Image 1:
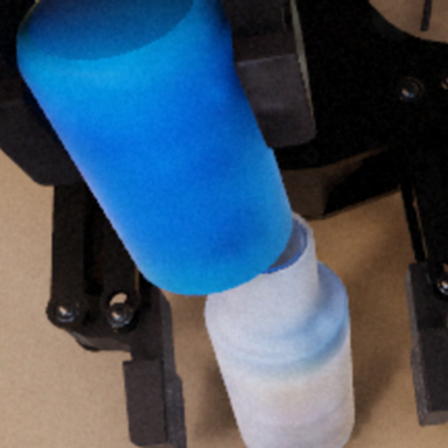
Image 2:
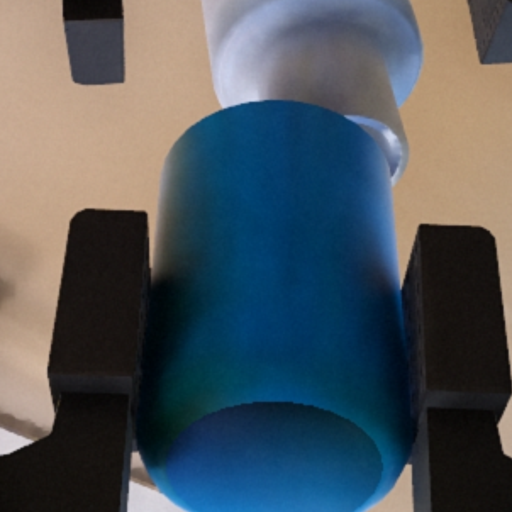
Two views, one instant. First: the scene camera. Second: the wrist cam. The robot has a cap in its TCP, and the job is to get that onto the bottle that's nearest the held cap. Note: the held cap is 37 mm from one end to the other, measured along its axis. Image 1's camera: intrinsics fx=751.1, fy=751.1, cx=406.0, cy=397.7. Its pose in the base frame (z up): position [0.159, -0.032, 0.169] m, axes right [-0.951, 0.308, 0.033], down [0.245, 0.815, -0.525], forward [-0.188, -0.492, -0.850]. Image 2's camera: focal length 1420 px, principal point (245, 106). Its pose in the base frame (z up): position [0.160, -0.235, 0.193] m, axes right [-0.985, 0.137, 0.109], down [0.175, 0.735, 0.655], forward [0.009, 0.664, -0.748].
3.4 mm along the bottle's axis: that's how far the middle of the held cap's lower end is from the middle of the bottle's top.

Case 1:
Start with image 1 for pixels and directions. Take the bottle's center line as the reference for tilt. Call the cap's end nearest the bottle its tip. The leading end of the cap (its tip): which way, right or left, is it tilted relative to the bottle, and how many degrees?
Right, 7°
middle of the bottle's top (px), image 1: (265, 241)
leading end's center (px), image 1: (213, 231)
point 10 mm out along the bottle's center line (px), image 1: (257, 195)
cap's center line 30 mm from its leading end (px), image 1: (137, 63)
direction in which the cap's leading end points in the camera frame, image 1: [0.10, 0.52, 0.85]
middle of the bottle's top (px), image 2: (340, 161)
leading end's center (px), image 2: (275, 188)
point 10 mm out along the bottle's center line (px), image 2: (354, 224)
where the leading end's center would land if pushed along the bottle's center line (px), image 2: (271, 167)
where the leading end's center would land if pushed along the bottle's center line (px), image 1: (216, 246)

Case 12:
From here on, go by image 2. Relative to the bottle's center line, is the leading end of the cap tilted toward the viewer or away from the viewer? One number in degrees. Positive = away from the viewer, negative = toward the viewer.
2
